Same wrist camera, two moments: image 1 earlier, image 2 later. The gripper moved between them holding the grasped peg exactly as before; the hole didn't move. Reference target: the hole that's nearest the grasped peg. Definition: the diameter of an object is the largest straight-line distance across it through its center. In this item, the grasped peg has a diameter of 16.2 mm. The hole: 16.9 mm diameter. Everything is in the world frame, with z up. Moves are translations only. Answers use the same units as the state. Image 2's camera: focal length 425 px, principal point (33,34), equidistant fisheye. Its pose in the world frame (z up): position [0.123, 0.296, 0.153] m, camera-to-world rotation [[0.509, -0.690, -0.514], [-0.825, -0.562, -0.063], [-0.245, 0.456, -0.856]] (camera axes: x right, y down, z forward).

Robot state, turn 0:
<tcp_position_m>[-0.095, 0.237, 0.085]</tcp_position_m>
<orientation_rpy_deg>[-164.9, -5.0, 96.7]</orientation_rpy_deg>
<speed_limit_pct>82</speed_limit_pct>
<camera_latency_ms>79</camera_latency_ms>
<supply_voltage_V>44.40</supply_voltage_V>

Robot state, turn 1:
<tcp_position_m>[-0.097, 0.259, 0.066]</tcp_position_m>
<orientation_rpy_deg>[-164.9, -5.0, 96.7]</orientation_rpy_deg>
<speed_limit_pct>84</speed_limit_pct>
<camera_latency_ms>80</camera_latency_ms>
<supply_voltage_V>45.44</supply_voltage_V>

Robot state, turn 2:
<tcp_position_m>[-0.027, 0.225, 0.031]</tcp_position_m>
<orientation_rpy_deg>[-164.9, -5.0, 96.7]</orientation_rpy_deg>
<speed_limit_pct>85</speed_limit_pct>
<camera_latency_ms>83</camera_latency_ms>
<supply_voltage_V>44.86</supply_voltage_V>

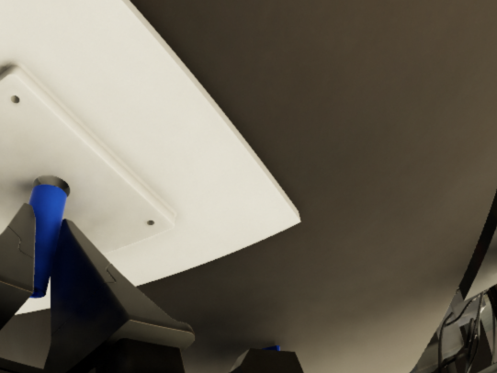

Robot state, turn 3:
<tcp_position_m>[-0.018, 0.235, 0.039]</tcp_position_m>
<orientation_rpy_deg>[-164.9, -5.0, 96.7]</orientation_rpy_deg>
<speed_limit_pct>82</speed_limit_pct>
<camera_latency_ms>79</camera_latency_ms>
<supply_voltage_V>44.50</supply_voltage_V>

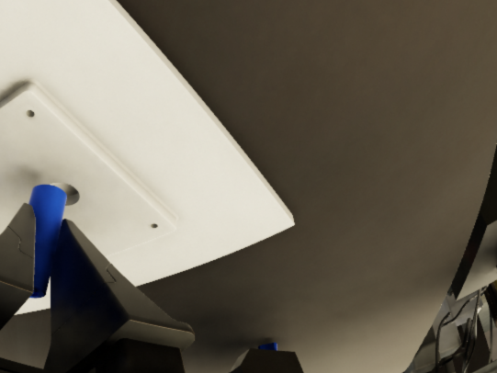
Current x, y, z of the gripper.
[-0.018, 0.235, 0.039]

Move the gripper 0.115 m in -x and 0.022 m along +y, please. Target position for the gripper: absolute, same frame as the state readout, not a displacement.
[-0.133, 0.257, 0.039]

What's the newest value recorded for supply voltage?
44.50 V

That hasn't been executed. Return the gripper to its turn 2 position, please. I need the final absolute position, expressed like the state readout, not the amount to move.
[-0.027, 0.225, 0.031]
